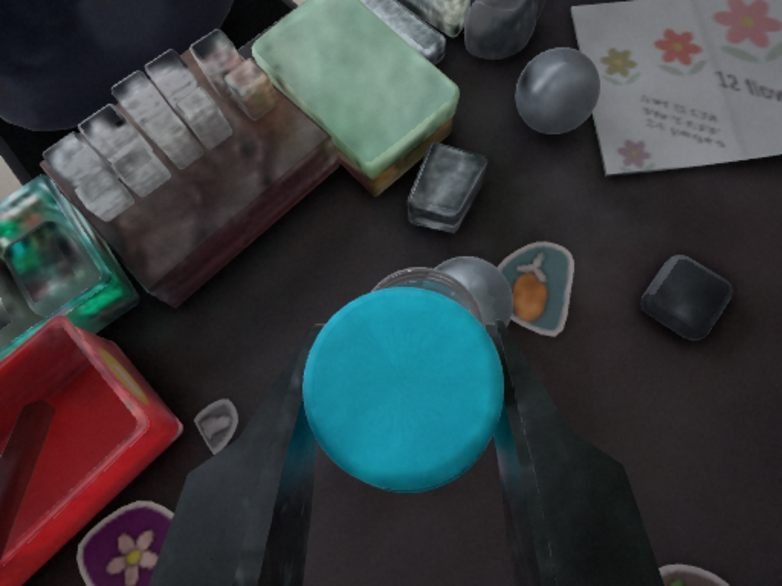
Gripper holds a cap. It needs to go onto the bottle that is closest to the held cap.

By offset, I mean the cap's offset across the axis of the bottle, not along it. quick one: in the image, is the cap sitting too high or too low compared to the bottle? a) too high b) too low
b

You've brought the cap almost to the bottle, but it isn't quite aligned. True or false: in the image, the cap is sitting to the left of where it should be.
True

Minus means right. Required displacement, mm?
-2.3 mm
